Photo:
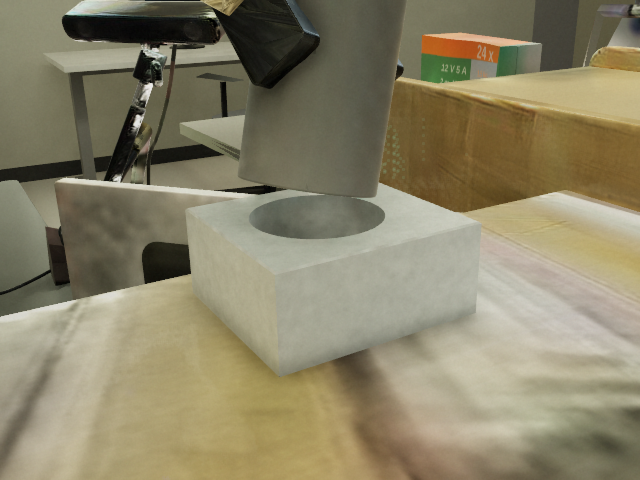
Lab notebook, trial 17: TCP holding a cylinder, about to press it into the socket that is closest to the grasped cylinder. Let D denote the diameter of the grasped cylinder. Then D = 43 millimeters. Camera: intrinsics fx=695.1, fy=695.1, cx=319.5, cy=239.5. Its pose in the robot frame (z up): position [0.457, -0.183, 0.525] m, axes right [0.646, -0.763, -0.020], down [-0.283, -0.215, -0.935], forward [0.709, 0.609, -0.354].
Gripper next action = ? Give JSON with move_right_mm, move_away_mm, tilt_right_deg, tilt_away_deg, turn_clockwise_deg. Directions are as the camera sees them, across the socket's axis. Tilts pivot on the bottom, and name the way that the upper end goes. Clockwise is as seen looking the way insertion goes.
{"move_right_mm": 2.9, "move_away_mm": 6.2, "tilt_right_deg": -10, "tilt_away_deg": -12, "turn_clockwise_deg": 0}
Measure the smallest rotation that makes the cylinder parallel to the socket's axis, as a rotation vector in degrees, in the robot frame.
[1, -15, 0]
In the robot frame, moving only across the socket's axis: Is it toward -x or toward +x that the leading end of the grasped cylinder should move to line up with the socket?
+x
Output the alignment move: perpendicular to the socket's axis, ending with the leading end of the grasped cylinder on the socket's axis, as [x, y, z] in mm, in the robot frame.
[6.5, 1.9, 0.0]
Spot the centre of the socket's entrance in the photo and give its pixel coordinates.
[316, 215]
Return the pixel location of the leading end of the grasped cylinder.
[306, 186]
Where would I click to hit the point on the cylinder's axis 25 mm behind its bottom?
[318, 104]
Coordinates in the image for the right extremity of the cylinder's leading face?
[376, 196]
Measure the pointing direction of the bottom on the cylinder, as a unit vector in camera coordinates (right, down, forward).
[-0.15, 0.98, 0.15]
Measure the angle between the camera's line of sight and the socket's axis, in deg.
71
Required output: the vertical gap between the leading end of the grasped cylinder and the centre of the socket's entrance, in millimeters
11
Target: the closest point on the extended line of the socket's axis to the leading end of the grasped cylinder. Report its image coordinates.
[316, 180]
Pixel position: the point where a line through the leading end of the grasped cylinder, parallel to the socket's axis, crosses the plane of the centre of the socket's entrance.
[307, 221]
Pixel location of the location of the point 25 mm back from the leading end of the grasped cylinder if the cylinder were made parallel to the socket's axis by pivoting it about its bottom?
[304, 104]
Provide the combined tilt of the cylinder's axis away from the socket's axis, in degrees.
15
